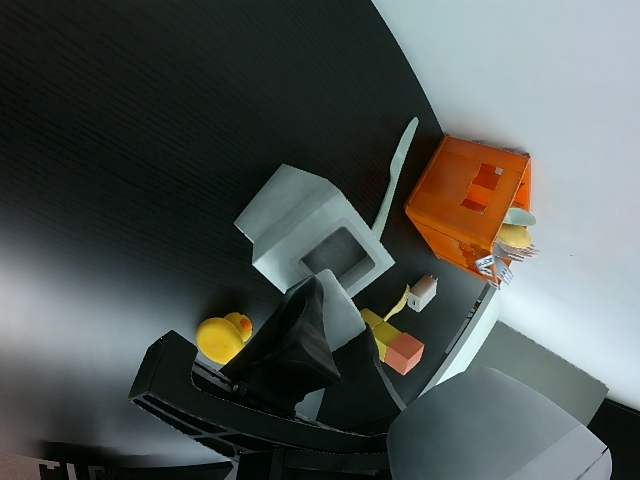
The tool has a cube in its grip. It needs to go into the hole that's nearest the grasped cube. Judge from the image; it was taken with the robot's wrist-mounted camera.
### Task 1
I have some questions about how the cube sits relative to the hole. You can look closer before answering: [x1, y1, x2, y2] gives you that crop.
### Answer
[270, 200, 450, 380]
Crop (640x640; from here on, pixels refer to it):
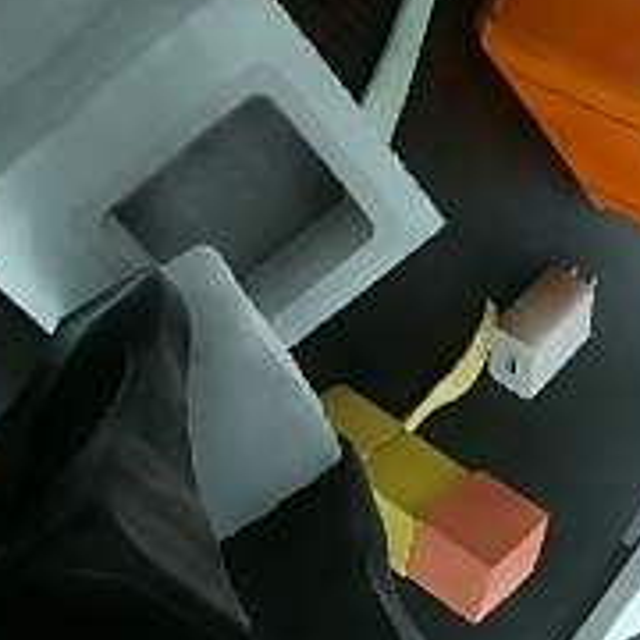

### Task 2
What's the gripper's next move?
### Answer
Swing the cube's rear end 4° left, pivoting on its leading end. Roll it 7° counterclockwise, as seen from its rear end. Shift the cube 1.9 cm right and 1.3 cm closer to the camera. Then push it straight in.

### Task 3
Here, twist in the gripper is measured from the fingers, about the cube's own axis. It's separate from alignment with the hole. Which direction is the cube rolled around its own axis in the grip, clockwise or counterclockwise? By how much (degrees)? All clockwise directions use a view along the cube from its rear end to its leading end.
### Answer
clockwise, 9°

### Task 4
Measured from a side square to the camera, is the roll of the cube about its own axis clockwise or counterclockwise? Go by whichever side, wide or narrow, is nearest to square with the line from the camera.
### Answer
counterclockwise
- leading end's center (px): (173, 357)
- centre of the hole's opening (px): (241, 228)
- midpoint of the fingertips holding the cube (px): (200, 377)
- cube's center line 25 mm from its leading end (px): (211, 441)
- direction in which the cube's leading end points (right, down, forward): [-0.23, -0.32, 0.92]
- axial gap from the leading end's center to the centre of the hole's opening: 0.8 cm
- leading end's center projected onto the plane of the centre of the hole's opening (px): (165, 331)
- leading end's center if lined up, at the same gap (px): (253, 251)
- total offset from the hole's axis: 2.3 cm
